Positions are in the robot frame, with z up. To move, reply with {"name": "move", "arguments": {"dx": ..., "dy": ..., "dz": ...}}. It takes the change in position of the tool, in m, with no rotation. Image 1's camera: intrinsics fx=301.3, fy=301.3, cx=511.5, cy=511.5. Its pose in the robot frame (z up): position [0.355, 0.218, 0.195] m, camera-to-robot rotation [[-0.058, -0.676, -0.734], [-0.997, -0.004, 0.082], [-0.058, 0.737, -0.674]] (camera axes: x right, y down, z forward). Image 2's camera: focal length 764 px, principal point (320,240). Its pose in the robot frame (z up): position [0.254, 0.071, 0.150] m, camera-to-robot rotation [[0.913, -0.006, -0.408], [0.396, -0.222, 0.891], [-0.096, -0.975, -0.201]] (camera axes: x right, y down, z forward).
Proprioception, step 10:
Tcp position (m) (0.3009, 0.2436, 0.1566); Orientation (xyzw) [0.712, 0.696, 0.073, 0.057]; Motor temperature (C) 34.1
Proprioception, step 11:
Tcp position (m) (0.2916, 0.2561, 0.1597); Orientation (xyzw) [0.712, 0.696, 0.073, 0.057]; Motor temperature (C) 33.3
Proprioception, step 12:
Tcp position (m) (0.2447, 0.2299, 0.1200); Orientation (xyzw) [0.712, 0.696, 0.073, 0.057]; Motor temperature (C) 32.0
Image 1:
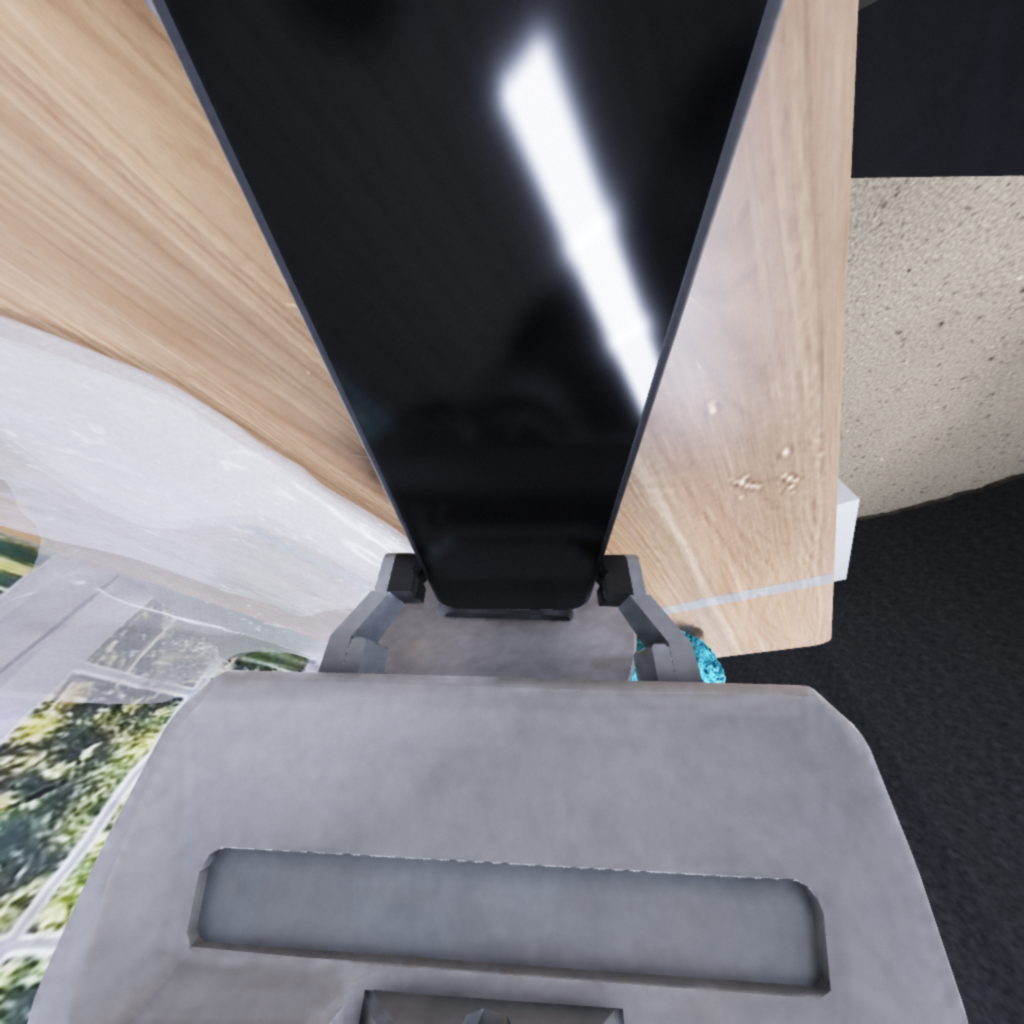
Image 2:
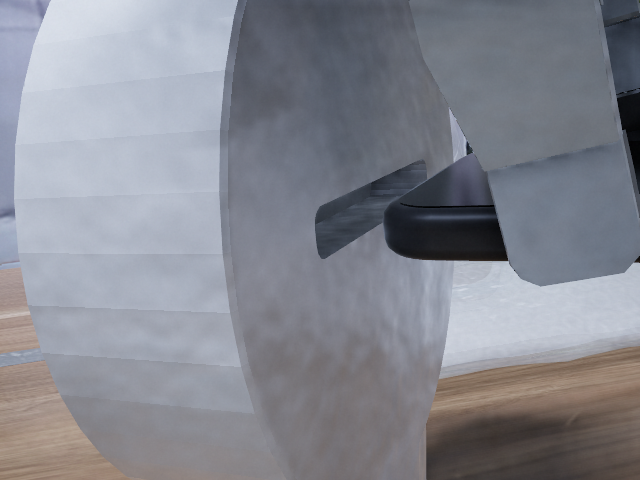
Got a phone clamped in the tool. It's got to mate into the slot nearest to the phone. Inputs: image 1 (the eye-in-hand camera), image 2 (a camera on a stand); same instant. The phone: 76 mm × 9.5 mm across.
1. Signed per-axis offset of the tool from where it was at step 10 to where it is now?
(-0.0562, -0.0137, -0.0366)
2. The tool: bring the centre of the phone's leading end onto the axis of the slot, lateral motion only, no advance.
{"name": "move", "arguments": {"dx": 0.0000, "dy": 0.0058, "dz": -0.0017}}
